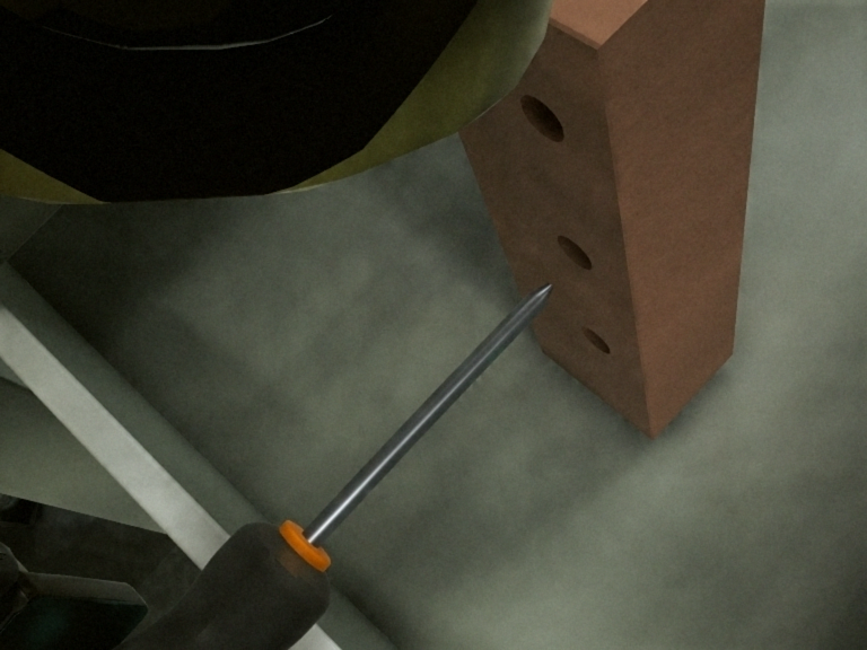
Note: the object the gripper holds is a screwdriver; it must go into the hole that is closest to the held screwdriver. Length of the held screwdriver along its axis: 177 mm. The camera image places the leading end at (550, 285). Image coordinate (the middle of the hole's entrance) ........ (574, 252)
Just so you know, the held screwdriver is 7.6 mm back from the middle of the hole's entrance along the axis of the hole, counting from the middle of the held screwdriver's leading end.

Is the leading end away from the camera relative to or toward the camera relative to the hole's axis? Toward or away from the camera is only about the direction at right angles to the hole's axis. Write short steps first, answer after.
Leading end at (550, 285), hole at (574, 252)
Gap along the axis ≈ 7.6 mm
Pushed straight in, it lands at (575, 259)
Its miss has a component of 4.0 px away from the camera
Scale that way ≈ 1.51 px/mm
Offset = 4.0 / 1.51 = 2.6 mm
So: Away

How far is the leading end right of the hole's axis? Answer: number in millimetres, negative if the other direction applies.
1.2

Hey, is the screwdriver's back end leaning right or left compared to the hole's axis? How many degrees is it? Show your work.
Leading end at (550, 285)
50 mm back along its center line: (380, 466)
If it were straight, that would be at (376, 463)
The difference has a component of 4.6 px right
At about 5.12 px/mm, that's 4.6 / 5.12 = 0.9 mm
Its back end leans asin(0.9 / 50) = 1° that way, so its leading end points left
So: Right, 1 degree
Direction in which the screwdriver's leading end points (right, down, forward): [0.69, -0.72, 0.13]
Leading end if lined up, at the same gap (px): (549, 278)
